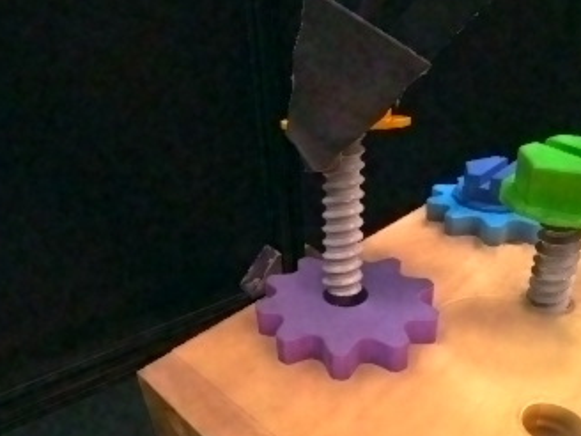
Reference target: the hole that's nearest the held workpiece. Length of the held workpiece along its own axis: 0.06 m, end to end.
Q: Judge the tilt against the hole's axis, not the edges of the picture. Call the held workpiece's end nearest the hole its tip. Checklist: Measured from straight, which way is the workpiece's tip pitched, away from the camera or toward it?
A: The tip is pitched 11° toward the camera.
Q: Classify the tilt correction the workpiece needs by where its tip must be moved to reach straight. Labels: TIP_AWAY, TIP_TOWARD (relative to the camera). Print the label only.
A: TIP_AWAY
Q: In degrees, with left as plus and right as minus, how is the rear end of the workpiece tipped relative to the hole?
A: -2°
